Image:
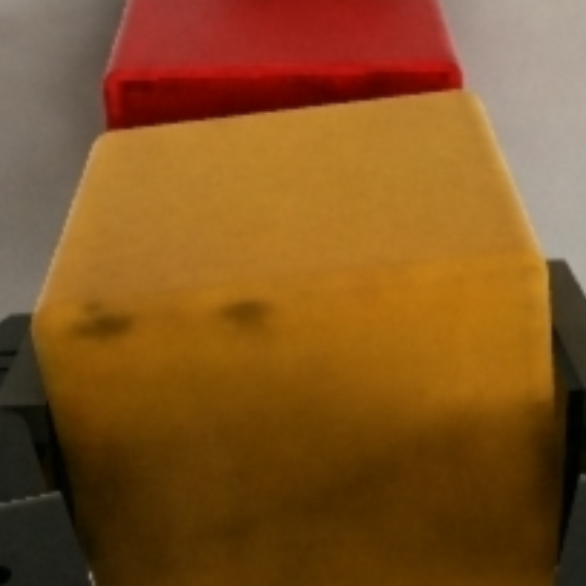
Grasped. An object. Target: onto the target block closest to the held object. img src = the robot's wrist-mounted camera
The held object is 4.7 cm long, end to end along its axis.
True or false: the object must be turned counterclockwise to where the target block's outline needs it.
False
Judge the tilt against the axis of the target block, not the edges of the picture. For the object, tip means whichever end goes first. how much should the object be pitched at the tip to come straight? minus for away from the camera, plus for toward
+3.6°
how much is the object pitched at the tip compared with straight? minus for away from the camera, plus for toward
-3.6°
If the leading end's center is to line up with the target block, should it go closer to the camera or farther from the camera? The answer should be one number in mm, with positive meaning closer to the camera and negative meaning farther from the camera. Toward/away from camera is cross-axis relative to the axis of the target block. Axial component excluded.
+0.1
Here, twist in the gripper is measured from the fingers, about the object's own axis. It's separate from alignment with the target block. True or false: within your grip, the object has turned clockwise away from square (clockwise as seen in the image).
False
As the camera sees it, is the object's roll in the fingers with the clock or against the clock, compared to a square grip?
against the clock
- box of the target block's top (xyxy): [100, 69, 463, 381]
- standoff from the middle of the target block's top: 10.6 mm
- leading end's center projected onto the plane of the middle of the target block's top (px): [306, 236]
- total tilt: 3.6 deg
